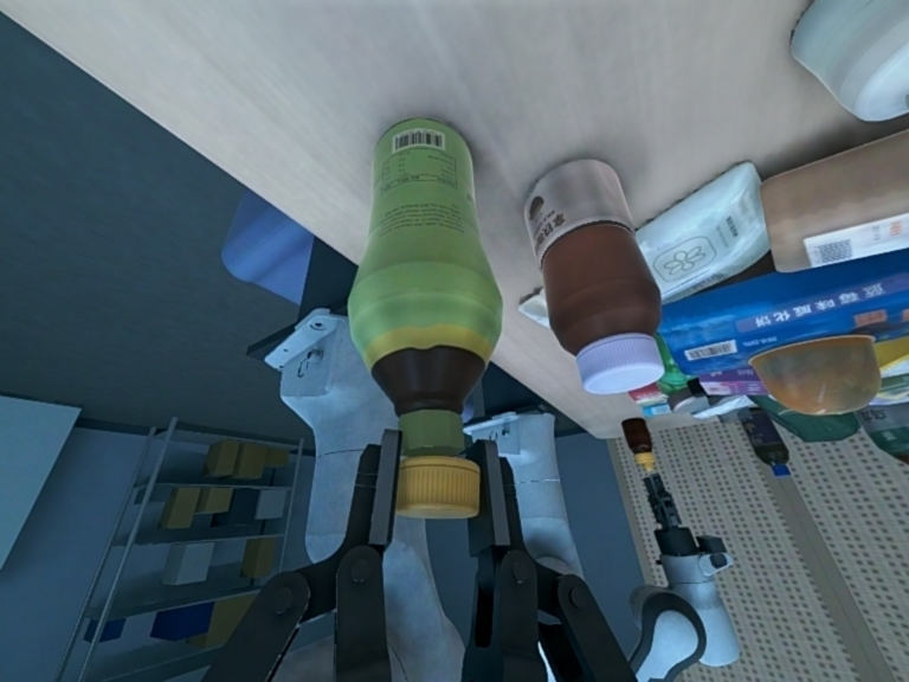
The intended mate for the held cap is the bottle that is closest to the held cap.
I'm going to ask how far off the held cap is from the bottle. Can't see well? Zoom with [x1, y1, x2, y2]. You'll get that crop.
[350, 430, 510, 590]
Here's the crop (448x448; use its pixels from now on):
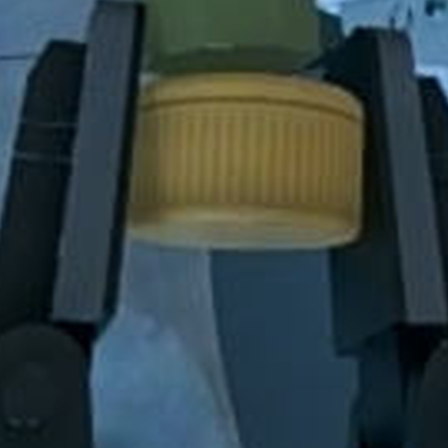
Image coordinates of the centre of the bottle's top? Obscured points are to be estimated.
(225, 63)
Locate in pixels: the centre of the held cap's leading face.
(245, 101)
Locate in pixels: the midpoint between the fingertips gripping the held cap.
(240, 82)
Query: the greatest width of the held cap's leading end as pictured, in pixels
236
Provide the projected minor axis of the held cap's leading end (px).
58
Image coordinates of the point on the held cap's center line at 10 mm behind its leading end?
(241, 182)
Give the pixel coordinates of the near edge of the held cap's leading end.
(246, 69)
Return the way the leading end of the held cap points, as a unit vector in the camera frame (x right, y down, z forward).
[0.02, -0.83, 0.56]
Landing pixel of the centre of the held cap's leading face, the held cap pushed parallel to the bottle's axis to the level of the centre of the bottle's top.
(243, 62)
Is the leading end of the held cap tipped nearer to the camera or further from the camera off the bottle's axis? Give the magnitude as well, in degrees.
5° further
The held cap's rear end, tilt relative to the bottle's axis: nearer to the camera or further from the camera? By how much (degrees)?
5° nearer
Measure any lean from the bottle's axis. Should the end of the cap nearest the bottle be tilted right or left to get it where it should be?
left
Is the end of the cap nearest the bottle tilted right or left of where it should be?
right
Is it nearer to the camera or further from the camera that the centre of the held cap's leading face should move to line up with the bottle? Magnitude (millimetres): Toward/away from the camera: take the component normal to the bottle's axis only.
Hard to tell from this view: somewhere between 5.0 mm nearer and 6.0 mm further. I'd look again from closer, or from another side.
